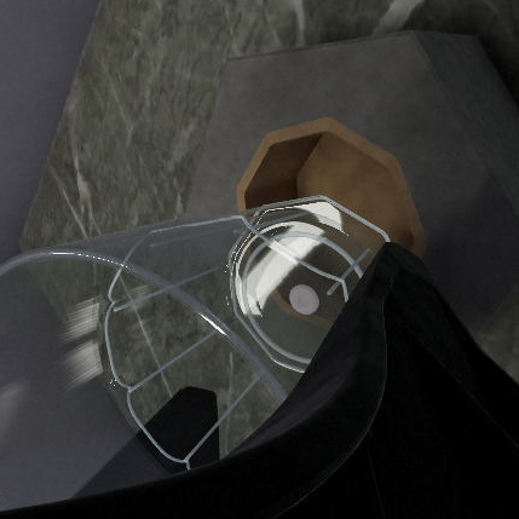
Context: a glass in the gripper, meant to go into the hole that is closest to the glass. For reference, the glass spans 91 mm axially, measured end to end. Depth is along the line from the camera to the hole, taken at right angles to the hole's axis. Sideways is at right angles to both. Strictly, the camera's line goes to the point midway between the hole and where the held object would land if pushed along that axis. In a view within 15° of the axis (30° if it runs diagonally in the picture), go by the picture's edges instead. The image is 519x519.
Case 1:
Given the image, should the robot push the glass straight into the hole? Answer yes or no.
No. Swing the glass's tail end 5 degrees toward the top of the picture and 10 degrees further from the camera, pivoting on its leading end. Move the glass 17 mm toward the top of the picture and 4 mm further from the camera. Then push it straight in.
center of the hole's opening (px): [318, 231]
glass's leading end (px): [313, 290]
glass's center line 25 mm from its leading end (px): [280, 322]
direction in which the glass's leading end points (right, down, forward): [0.43, -0.28, 0.86]
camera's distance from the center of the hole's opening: 18.7 cm
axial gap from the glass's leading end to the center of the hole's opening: 23 mm
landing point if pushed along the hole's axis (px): [348, 268]
